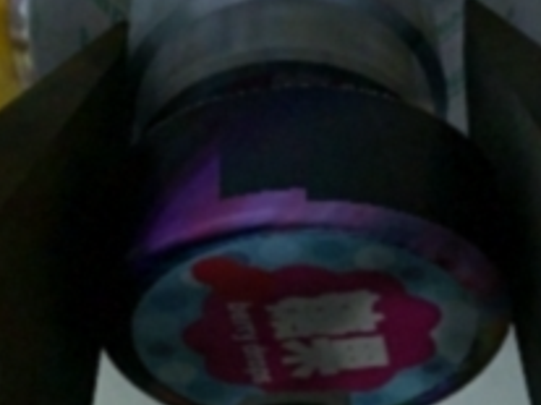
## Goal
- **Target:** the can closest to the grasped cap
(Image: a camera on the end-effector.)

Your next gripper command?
Tilt the grasped cap's rear end 10° to the near side, pivoting on its leading end. Shift the grasped cap 2 mm left. Then slide it straight on.
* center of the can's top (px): [285, 183]
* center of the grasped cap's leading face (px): [301, 213]
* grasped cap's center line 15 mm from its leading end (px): [304, 318]
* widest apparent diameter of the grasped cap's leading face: 397 px
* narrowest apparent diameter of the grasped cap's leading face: 238 px
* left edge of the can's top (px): [127, 188]
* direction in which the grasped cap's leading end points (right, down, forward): [-0.02, -0.69, 0.73]
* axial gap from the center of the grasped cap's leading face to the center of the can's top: 5 mm
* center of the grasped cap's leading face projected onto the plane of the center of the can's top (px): [300, 183]
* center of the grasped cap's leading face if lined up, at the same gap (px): [286, 213]
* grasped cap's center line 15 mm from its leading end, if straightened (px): [304, 303]
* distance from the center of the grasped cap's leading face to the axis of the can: 2 mm
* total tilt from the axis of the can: 10°
